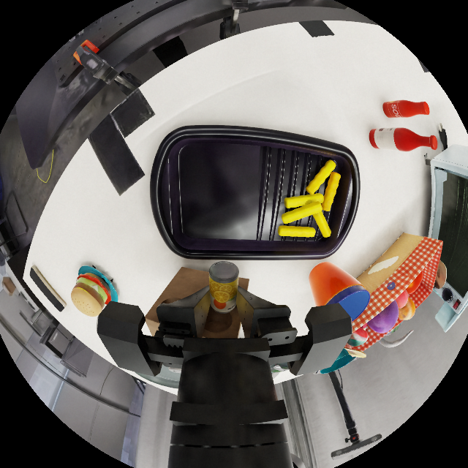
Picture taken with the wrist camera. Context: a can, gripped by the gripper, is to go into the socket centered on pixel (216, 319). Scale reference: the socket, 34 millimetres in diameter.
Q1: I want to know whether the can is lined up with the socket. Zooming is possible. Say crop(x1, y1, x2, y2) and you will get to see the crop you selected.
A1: crop(170, 220, 300, 350)
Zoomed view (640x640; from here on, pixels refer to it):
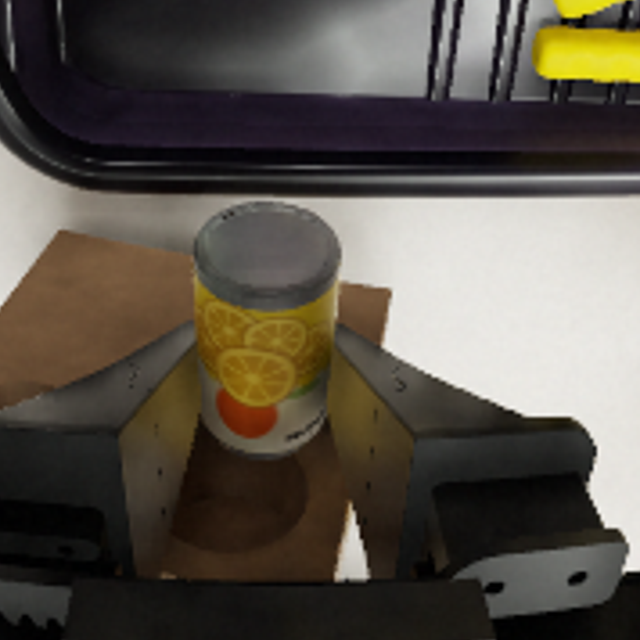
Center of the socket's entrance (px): x=228, y=488
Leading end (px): x=262, y=420
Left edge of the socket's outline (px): x=148, y=484
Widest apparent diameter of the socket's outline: 159 px
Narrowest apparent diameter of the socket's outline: 123 px
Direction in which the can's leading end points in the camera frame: [-0.06, 0.88, 0.47]
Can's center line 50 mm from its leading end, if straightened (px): x=268, y=246
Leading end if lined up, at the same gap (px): x=228, y=483
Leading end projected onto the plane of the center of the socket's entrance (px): x=262, y=425

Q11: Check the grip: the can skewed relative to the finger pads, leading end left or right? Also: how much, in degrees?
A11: Left, 0.5°

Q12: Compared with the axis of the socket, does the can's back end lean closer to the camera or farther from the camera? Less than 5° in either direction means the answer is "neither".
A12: neither

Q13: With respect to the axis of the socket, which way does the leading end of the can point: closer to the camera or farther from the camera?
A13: Farther

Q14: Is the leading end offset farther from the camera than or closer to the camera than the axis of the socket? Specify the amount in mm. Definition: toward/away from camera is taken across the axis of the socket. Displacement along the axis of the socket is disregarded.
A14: Farther, 18.8 mm

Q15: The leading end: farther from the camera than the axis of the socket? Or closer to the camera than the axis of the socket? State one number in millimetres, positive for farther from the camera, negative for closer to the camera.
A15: 18.8
